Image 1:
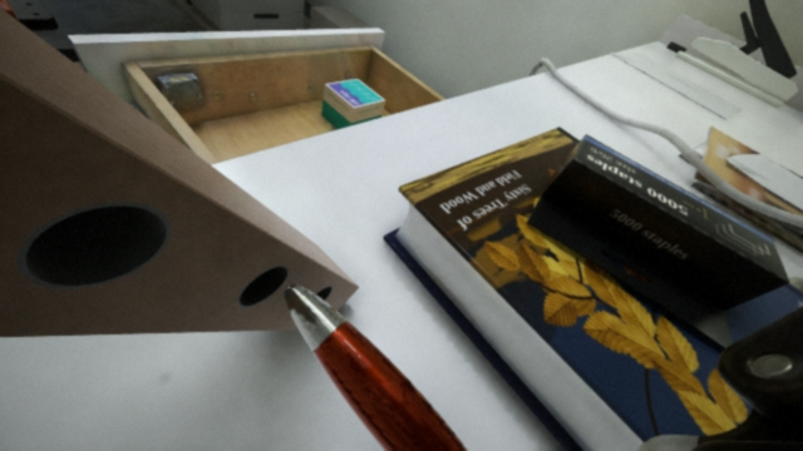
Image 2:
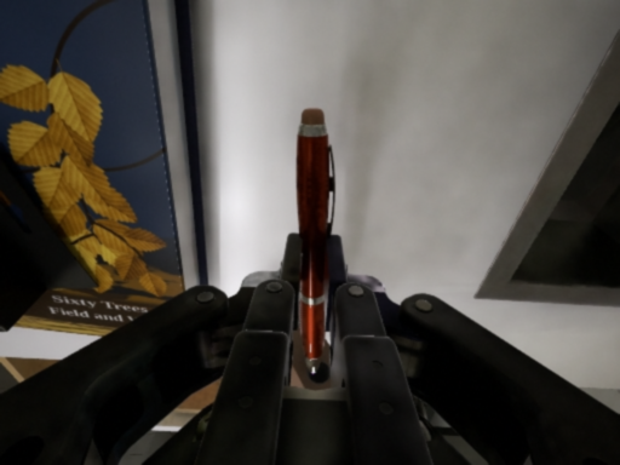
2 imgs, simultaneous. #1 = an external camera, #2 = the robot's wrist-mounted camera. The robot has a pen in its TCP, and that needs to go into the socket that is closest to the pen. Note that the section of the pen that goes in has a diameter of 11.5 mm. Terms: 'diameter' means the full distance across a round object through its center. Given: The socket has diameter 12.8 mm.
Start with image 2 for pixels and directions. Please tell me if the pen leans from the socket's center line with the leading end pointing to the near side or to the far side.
Near side
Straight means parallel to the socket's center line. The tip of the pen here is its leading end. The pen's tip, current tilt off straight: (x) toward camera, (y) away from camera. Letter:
x
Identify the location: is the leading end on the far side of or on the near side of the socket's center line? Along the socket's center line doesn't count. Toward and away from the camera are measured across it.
Near side
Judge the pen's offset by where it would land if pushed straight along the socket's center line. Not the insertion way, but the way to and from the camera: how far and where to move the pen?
2.1 mm farther from the camera
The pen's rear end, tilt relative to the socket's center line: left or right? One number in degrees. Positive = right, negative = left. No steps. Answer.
-1
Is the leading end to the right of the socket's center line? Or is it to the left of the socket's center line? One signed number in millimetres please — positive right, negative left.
-3.3
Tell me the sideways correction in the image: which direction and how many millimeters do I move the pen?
Right, 3.3 mm
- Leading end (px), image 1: [289, 288]
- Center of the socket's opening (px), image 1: [265, 286]
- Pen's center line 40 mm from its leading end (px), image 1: [406, 422]
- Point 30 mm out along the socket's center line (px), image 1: [348, 381]
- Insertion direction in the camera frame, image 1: [-0.72, -0.63, 0.27]
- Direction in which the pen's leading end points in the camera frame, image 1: [-0.70, -0.69, 0.17]
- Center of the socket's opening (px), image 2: [319, 372]
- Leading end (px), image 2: [313, 370]
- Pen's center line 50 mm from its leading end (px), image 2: [312, 301]
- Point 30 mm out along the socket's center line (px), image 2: [320, 340]
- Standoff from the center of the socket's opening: 5.0 mm
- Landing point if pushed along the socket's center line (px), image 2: [313, 375]
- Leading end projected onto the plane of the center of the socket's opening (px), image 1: [277, 274]
